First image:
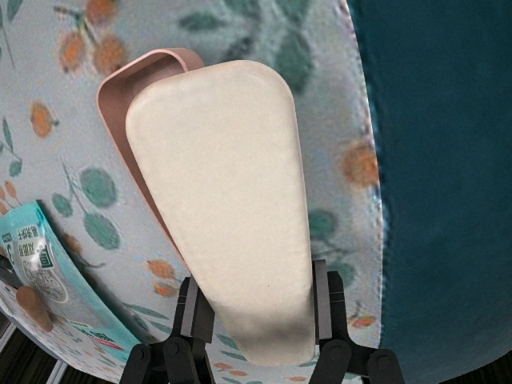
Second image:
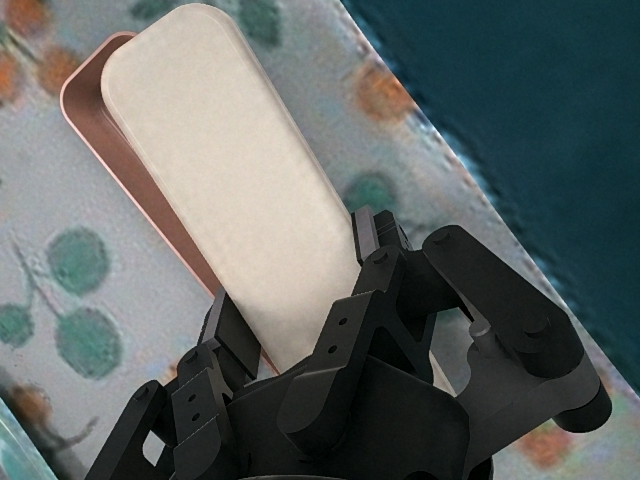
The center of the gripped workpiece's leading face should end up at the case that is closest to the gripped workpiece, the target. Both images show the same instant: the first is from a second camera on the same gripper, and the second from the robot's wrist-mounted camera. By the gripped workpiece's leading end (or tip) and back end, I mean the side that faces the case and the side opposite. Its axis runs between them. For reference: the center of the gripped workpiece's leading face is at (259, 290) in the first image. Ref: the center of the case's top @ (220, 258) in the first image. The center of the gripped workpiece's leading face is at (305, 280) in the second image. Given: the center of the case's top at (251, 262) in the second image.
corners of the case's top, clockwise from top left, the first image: (87, 89), (175, 36), (304, 341), (245, 345)
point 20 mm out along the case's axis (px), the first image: (210, 289)
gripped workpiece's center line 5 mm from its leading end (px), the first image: (258, 298)
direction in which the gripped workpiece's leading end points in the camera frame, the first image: [0.06, -0.55, 0.83]
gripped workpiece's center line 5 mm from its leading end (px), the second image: (304, 284)
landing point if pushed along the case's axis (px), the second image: (309, 273)
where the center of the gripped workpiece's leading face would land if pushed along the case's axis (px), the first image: (261, 276)
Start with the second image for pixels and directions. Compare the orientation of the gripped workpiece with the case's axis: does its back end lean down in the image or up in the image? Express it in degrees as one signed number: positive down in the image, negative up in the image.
+1.0
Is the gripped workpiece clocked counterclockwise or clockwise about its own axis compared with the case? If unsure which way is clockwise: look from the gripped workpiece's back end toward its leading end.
clockwise
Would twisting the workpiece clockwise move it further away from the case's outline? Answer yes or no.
Yes
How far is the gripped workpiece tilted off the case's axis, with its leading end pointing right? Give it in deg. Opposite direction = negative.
-4.0
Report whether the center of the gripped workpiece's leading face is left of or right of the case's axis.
right
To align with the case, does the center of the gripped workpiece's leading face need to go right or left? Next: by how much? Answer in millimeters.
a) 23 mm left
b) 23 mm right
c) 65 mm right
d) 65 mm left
a
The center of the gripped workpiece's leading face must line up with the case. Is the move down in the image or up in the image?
up
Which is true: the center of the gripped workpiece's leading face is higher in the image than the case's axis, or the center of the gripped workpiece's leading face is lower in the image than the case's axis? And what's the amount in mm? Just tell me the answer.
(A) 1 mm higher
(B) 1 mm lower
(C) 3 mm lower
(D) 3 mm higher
C
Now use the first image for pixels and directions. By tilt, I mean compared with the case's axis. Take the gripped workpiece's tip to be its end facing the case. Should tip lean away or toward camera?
away
